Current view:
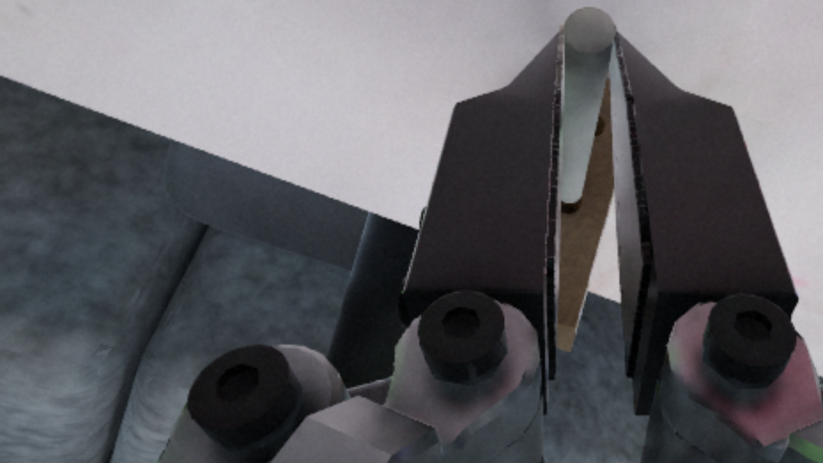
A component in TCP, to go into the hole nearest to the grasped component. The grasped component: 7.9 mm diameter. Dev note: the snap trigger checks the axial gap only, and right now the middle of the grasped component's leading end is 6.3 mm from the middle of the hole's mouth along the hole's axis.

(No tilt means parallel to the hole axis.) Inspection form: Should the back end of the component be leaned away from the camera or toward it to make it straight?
The back end should be leaned 15.4° away from the camera.

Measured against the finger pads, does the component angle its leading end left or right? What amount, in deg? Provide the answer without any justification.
left, 1.4°

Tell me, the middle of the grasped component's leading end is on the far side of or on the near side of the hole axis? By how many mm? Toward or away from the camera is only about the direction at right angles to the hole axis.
0 mm
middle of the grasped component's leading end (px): x=569, y=191
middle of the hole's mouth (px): x=567, y=200
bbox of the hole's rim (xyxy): [553, 187, 582, 213]
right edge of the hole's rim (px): x=582, y=201
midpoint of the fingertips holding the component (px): x=587, y=32
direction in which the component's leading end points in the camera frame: [-0.02, 0.21, 0.98]
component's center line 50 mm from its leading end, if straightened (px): x=578, y=94
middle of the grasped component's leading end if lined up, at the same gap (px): x=568, y=191
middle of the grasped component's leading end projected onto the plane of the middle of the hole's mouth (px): x=568, y=201
